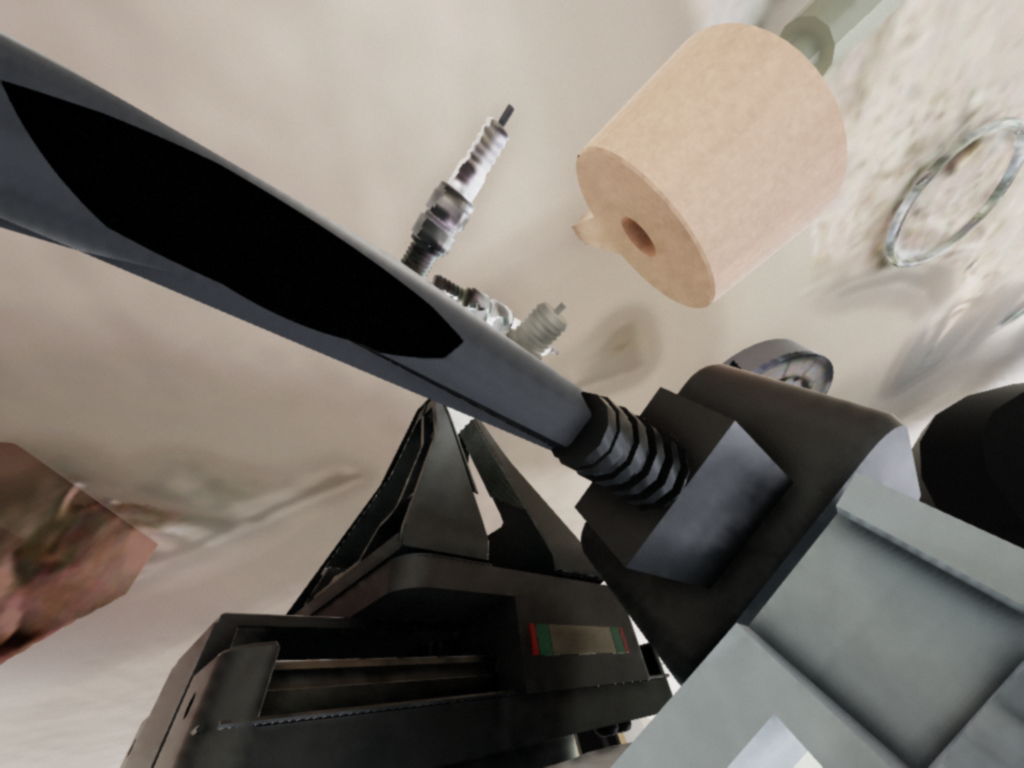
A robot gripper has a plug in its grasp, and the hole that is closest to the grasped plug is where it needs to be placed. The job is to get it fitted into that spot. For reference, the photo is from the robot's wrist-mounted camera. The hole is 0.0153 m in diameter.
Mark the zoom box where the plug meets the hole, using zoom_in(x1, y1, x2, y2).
zoom_in(480, 190, 710, 420)
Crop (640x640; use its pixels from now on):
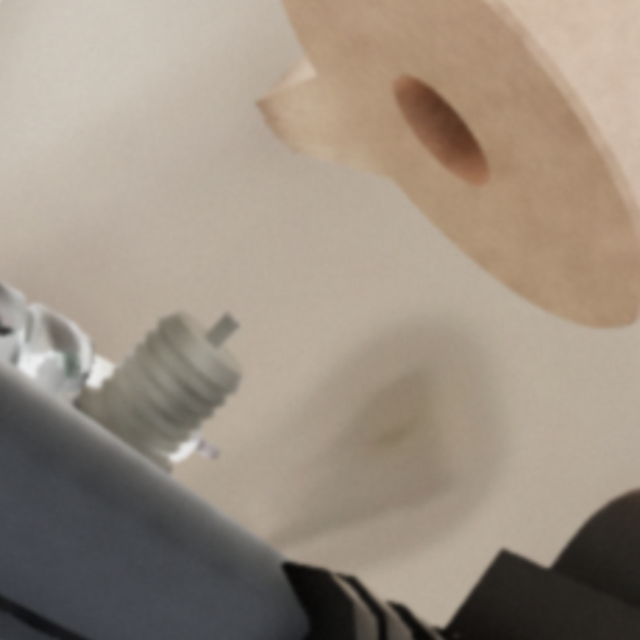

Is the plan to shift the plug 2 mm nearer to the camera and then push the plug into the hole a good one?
Not yet. Swing the plug's tail end 4° toward the top of the picture and 9° nearer to the camera, pivoting on its leading end. Then make that move, and slide it straight in.
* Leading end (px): [235, 316]
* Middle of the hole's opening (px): [440, 131]
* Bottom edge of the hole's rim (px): [485, 185]
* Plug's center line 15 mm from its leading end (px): [150, 405]
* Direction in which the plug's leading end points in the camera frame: [0.65, -0.65, -0.40]
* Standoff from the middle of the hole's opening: 29 mm
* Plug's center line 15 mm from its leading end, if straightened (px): [142, 401]
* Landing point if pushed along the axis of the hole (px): [435, 133]
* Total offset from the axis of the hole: 2 mm
